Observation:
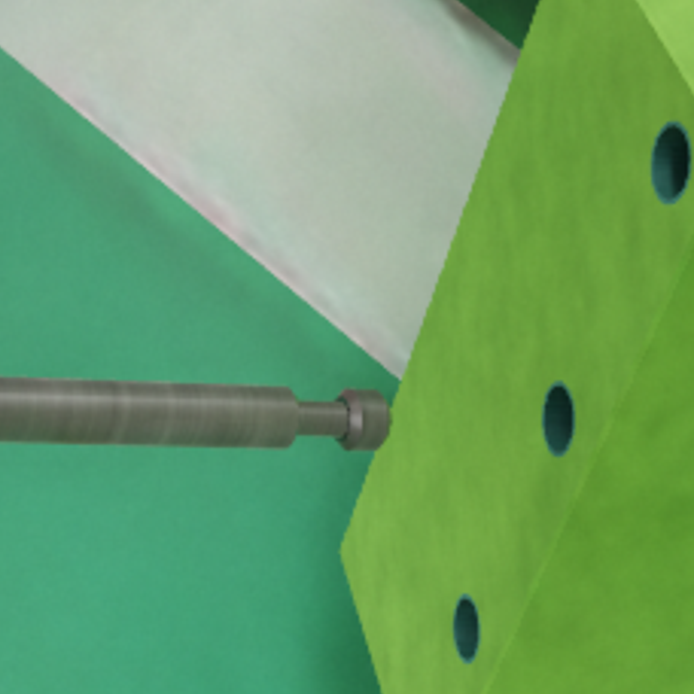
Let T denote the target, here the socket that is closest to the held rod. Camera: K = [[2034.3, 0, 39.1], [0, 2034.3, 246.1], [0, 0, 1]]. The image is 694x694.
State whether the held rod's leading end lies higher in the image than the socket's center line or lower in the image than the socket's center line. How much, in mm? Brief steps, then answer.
Leading end at (380, 420), socket at (558, 419)
Gap along the axis ≈ 19.0 mm
Pushed straight in, it lands at (565, 425)
Its miss has a component of 5.8 px down in the image
Scale that way ≈ 10.21 px/mm
Offset = 5.8 / 10.21 = 0.6 mm
Final answer: Lower, 0.6 mm
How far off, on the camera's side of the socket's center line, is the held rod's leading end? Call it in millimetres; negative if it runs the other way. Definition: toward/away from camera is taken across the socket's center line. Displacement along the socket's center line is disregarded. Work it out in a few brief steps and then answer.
Leading end at (380, 420), socket at (558, 419)
Gap along the axis ≈ 19.0 mm
Pushed straight in, it lands at (565, 425)
Its miss has a component of 6.8 px toward the camera
Scale that way ≈ 4.49 px/mm
Offset = 6.8 / 4.49 = 1.5 mm
Final answer: 1.5
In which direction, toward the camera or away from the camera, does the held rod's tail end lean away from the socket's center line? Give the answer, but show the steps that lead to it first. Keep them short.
If it were straight, the held rod would be seen about 70° from end-on
It's seen about 62° from end-on
Its tail end leans 70 - 62 = 8° toward the camera, so its leading end points away from the camera
Final answer: Toward
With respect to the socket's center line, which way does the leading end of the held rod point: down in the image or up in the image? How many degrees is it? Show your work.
Leading end at (380, 420)
30 mm back along its center line: (87, 412)
If it were straight, that would be at (75, 412)
The difference has a component of 1.0 px up in the image
At about 10.85 px/mm, that's 1.0 / 10.85 = 0.1 mm
Its tail end leans asin(0.1 / 30) = 0° that way
Final answer: 0 deg
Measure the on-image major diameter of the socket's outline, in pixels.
67 px
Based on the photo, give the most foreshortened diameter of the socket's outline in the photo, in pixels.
29 px
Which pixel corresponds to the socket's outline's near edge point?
(573, 419)
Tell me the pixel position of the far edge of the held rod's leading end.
(365, 420)
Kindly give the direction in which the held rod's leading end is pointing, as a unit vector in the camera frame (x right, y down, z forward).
[0.95, 0.05, 0.32]
